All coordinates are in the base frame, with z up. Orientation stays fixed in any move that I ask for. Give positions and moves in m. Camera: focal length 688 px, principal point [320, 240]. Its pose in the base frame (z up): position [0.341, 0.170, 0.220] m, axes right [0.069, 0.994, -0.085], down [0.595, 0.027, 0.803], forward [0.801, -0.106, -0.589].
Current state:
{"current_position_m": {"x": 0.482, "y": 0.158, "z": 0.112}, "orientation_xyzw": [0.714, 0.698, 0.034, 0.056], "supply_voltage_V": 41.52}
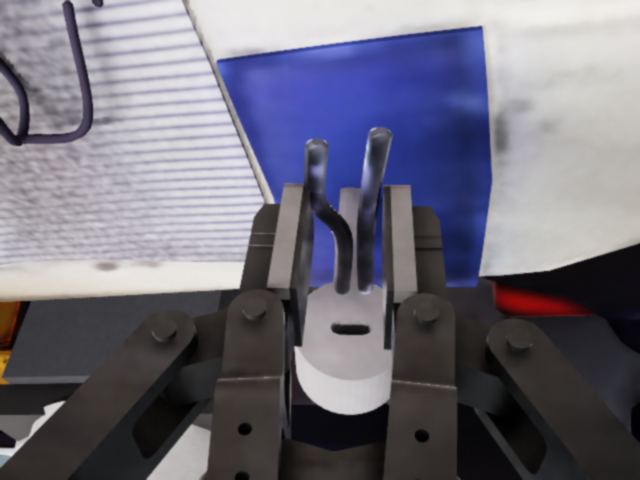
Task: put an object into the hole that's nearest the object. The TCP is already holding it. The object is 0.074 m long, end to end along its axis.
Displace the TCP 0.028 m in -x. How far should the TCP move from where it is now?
{"x": -0.028, "y": 0.000, "z": 0.000}
